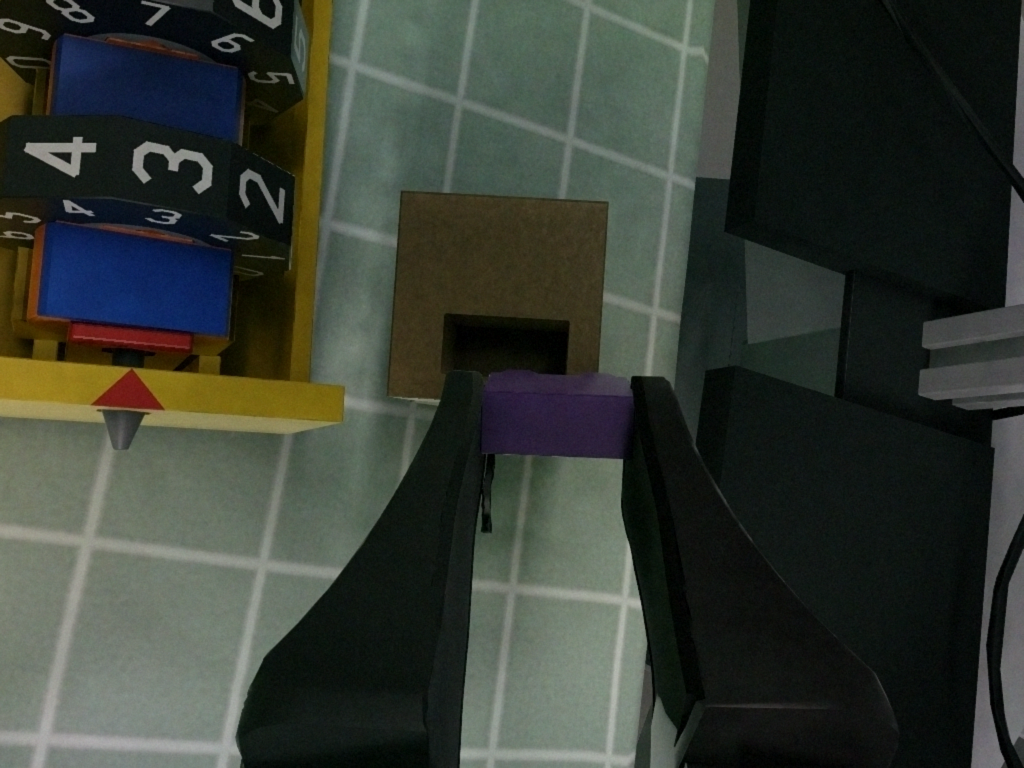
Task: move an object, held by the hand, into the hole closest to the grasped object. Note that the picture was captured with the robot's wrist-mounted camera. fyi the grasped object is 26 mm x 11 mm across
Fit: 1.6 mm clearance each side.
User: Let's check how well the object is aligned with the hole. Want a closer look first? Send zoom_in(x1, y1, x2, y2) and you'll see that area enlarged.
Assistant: zoom_in(460, 150, 840, 530)
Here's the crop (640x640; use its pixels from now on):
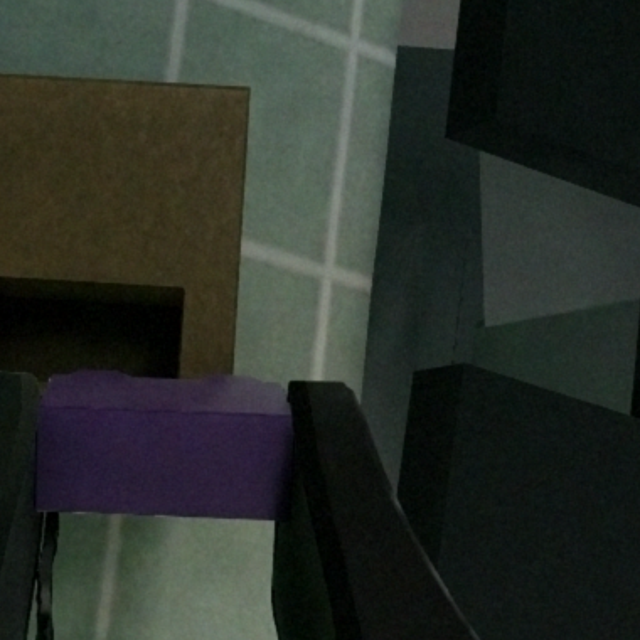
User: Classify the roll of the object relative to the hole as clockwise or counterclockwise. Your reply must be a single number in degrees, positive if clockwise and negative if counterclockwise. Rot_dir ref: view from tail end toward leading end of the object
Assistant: -1
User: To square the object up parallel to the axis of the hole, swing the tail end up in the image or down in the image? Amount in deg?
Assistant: up, 12°
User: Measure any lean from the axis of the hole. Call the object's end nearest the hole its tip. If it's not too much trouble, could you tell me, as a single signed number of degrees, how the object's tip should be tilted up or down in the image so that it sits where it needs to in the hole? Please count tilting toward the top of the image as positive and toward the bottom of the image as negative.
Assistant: -12°
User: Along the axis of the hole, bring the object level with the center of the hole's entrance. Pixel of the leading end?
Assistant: (164, 390)
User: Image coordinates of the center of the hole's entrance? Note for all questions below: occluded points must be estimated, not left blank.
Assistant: (75, 332)
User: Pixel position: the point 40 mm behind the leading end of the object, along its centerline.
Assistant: (164, 449)
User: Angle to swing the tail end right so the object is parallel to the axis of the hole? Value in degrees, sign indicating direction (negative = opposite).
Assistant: 0
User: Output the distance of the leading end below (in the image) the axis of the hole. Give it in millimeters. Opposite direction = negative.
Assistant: 8.0
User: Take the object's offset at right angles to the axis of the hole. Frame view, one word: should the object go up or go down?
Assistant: up
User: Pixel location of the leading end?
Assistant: (164, 386)
